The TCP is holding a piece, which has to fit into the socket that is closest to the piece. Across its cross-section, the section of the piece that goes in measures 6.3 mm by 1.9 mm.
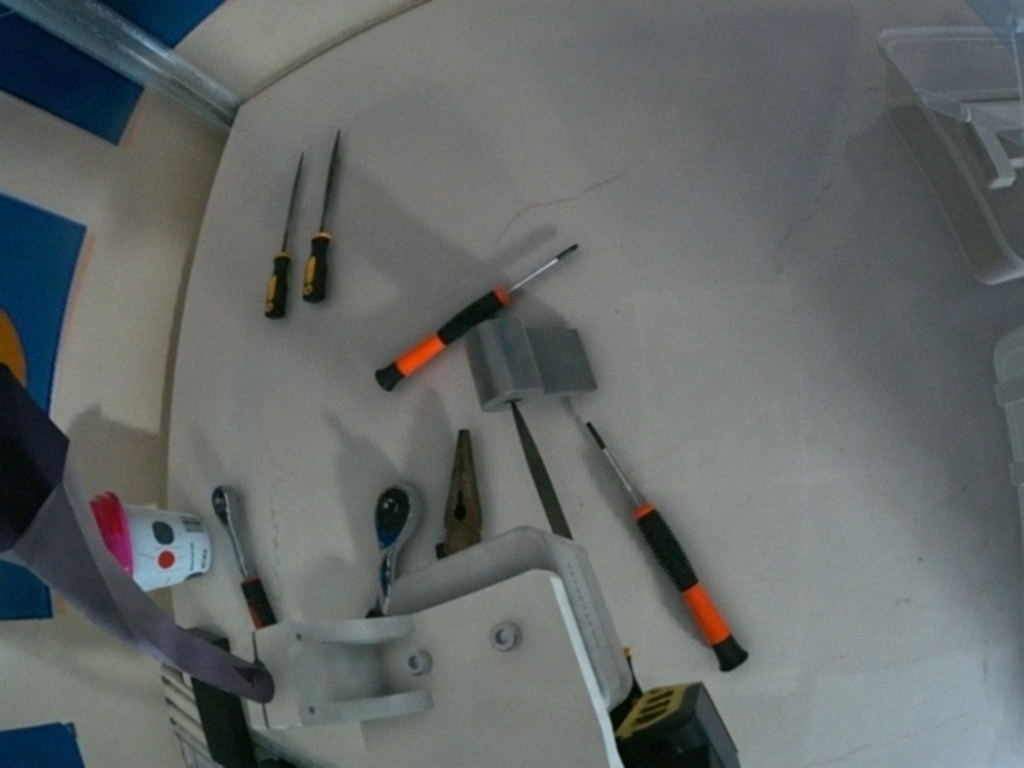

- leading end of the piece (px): (512, 402)
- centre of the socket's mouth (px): (512, 401)
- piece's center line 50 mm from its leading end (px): (551, 506)
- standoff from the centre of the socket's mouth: 2 mm
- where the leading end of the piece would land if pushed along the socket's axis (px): (511, 398)
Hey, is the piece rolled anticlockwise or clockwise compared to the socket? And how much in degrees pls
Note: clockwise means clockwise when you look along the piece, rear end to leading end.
Hard to tell from this view: probably between 27° clockwise and 7° anticlockwise. A closer look or another angle would help.
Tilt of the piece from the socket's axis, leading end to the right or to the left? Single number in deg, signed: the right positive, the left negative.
-4
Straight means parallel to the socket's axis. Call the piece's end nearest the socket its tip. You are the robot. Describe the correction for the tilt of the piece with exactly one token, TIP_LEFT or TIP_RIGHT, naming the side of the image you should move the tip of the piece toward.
TIP_RIGHT
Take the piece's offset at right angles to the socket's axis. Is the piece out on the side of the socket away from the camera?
No
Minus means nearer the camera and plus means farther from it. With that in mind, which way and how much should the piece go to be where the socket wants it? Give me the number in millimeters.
+6 mm
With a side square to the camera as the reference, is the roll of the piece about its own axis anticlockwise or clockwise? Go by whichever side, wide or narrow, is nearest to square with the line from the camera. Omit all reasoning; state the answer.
clockwise
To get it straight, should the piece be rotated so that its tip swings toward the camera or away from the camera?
Toward the camera
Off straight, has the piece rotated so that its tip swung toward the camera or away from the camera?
Away from the camera
